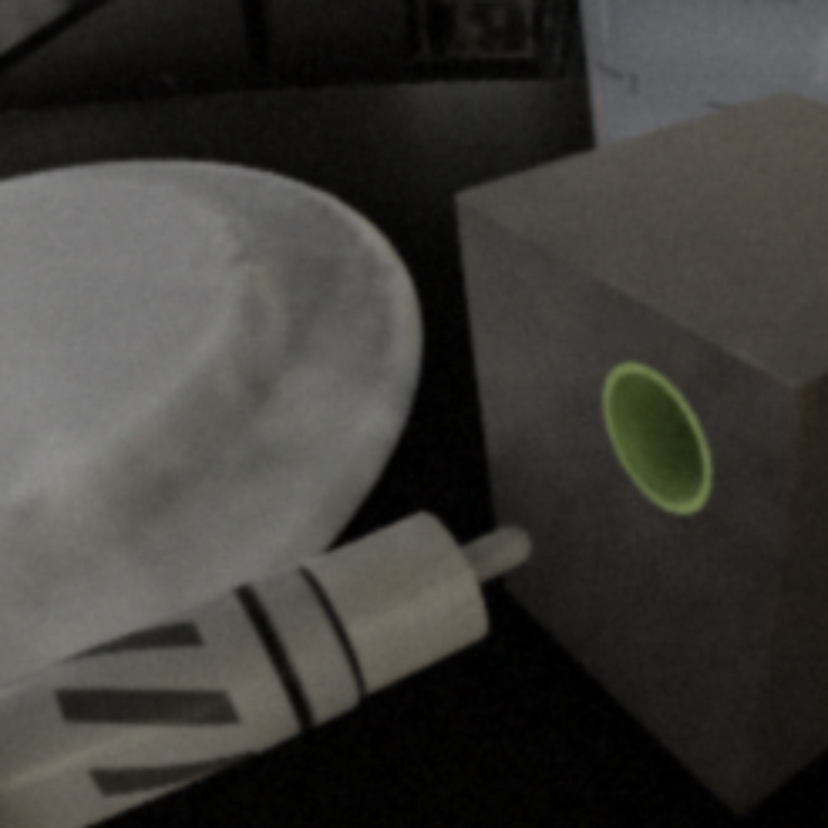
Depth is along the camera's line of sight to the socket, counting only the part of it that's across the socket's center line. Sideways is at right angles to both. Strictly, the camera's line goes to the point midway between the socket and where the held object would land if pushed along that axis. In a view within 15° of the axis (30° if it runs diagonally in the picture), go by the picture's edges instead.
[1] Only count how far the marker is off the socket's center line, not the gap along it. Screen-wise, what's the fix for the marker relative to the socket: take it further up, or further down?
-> Take it further up on the screen.

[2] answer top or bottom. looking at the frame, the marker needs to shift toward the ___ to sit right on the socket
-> top

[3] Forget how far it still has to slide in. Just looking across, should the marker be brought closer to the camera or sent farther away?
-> closer

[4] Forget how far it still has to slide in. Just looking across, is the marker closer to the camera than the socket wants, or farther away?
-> farther away
